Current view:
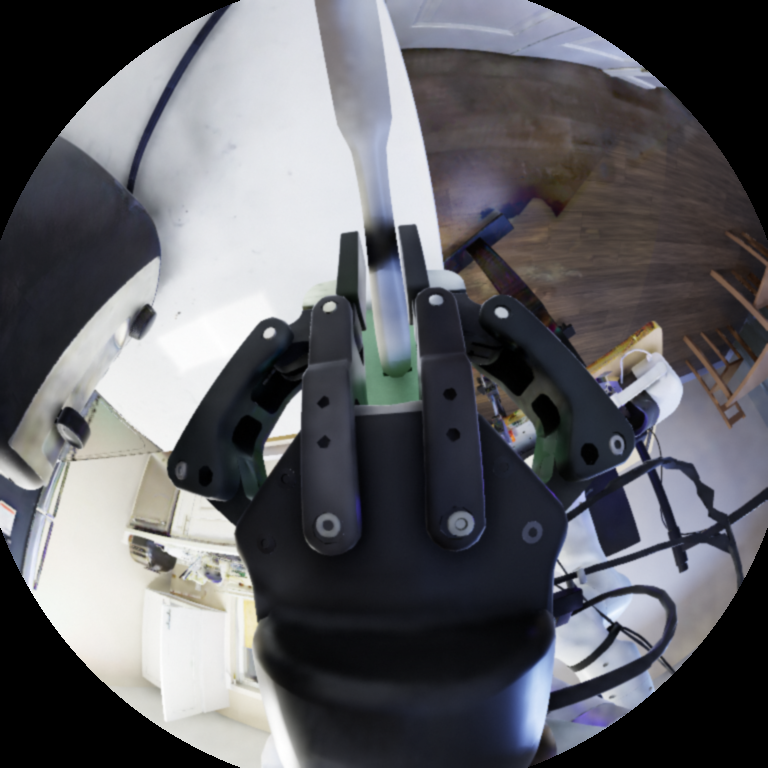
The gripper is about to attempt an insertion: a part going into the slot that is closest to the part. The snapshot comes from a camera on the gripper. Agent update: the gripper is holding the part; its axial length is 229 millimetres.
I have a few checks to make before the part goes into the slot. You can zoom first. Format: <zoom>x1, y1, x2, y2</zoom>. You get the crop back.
<zoom>300, 280, 440, 420</zoom>
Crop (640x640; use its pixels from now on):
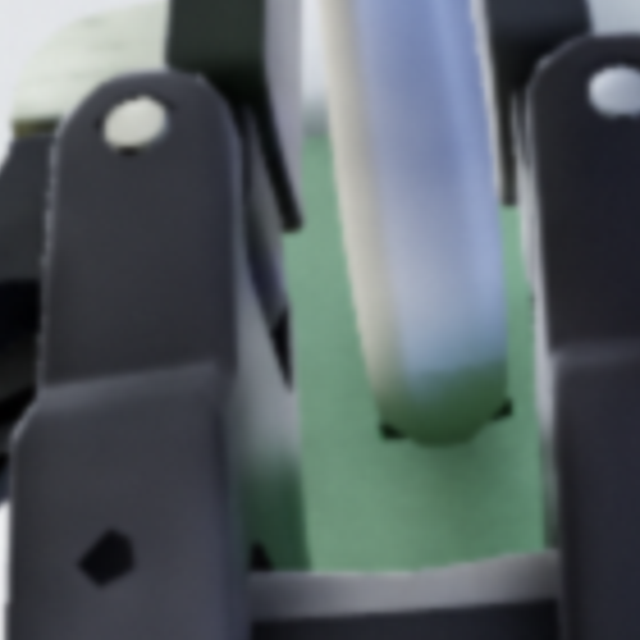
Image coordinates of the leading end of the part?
(445, 440)
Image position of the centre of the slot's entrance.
(445, 421)
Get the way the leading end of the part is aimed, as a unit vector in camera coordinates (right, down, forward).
[0.11, 0.66, 0.74]
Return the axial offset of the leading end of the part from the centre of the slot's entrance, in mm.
2.3 mm
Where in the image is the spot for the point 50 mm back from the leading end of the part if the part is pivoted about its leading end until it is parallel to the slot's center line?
(358, 113)
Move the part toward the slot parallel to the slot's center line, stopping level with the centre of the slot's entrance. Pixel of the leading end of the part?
(448, 451)
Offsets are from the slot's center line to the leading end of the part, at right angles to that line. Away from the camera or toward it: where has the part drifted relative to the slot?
Toward it
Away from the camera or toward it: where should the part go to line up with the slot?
Away from it
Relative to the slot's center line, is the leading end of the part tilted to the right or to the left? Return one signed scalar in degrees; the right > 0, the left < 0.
-5.6
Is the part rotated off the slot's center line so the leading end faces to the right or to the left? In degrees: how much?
Left, 5.6°
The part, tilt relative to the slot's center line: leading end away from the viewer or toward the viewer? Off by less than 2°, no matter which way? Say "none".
none
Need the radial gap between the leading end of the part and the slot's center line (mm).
5.5 mm
